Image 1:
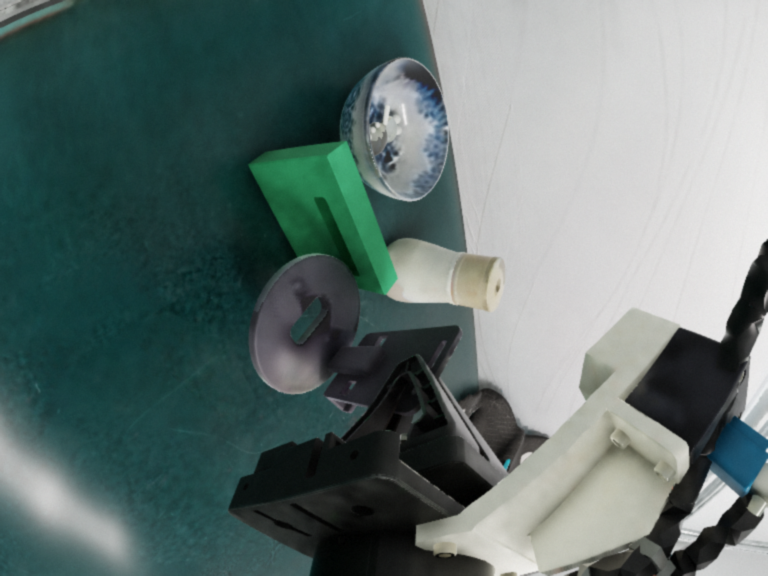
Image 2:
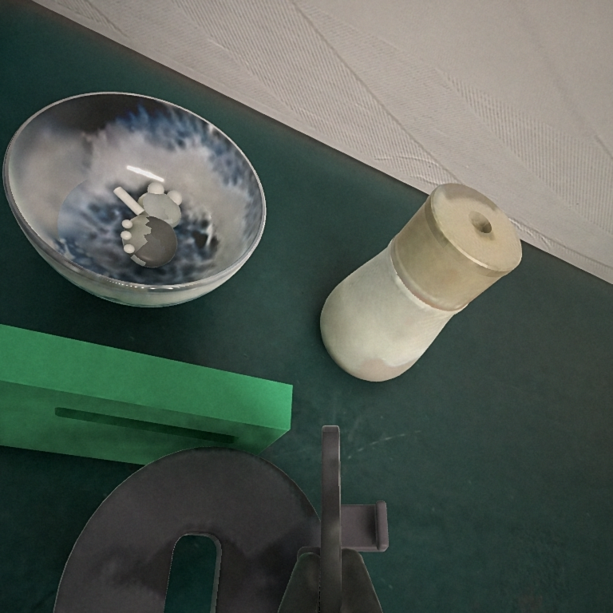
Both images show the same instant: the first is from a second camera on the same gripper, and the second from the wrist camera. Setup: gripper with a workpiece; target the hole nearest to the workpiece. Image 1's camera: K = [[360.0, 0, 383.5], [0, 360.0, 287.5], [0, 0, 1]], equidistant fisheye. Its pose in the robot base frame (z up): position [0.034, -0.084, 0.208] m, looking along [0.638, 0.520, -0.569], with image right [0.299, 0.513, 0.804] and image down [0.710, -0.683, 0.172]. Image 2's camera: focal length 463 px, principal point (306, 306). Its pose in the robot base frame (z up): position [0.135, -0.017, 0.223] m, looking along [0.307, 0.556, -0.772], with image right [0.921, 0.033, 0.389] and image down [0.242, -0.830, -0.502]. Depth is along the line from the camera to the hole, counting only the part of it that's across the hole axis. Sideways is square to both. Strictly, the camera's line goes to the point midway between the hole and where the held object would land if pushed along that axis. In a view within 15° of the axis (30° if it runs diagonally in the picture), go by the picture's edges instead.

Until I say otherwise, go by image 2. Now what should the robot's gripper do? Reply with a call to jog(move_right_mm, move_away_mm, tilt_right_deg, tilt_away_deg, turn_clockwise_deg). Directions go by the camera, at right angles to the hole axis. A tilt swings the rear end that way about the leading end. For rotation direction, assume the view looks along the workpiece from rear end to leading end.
jog(-27.6, -2.7, -1, 0, -1)
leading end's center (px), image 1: (351, 276)
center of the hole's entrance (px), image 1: (338, 239)
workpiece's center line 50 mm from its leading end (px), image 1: (305, 333)
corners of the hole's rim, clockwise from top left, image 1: (312, 197), (324, 197), (360, 277), (349, 274)
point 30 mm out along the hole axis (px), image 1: (308, 271)
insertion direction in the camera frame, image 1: [0.51, -0.68, 0.52]
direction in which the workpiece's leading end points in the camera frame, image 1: [0.51, -0.69, 0.51]
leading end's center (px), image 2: (227, 448)
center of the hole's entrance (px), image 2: (151, 426)
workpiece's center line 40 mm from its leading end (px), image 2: (212, 576)
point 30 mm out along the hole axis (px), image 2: (130, 519)
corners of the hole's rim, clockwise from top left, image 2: (54, 406), (240, 436), (232, 444), (54, 415)
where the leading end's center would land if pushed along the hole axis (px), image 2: (228, 438)
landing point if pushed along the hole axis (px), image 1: (354, 272)

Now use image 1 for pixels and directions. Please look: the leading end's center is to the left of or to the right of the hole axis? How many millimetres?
right, 22 mm

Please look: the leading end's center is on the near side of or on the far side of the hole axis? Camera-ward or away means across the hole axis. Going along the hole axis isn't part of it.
far side

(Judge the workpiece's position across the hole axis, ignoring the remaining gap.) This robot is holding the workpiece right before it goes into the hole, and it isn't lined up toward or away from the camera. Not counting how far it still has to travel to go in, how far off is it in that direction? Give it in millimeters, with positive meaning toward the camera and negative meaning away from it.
-17 mm
